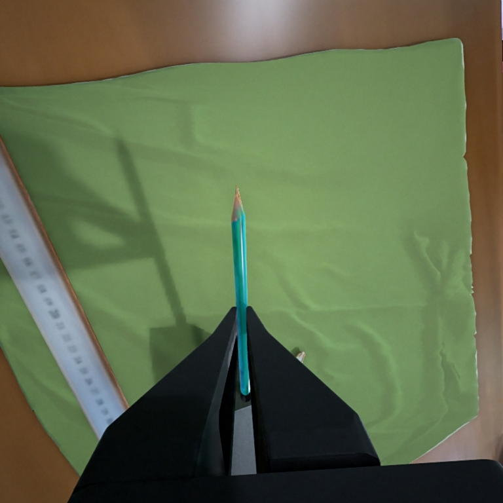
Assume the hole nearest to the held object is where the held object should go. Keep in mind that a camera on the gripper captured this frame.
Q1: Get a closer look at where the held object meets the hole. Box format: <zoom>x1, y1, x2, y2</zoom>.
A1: <zoom>200, 340, 300, 440</zoom>
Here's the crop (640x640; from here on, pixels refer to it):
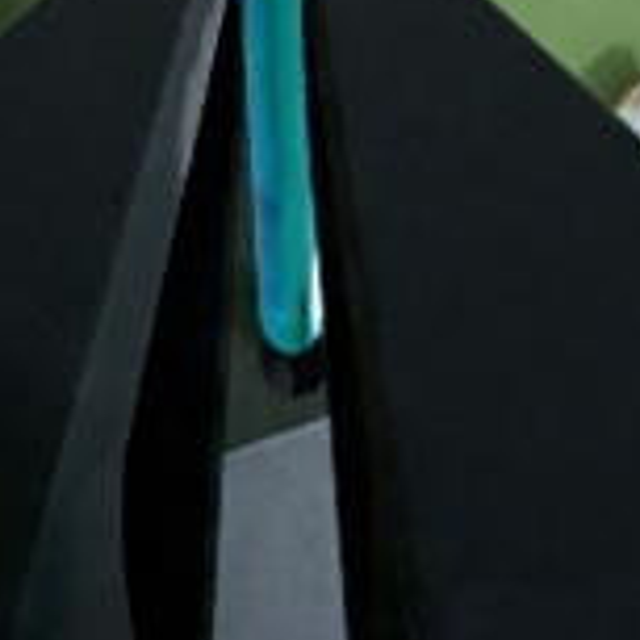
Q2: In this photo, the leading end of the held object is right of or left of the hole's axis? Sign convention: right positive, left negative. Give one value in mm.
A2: -0.2
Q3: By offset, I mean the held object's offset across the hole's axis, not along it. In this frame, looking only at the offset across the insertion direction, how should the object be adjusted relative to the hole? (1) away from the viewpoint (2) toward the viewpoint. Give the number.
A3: 2
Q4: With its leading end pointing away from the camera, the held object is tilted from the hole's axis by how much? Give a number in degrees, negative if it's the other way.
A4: 13
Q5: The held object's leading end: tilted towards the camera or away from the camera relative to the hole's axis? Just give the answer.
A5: Away
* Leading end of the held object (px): (290, 321)
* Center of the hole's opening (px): (293, 360)
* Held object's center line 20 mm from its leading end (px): (285, 189)
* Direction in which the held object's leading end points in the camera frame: [0.02, 0.93, 0.36]
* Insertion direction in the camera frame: [0.02, 0.99, 0.14]
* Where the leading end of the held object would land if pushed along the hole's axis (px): (291, 345)
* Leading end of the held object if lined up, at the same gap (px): (292, 336)
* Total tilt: 13°
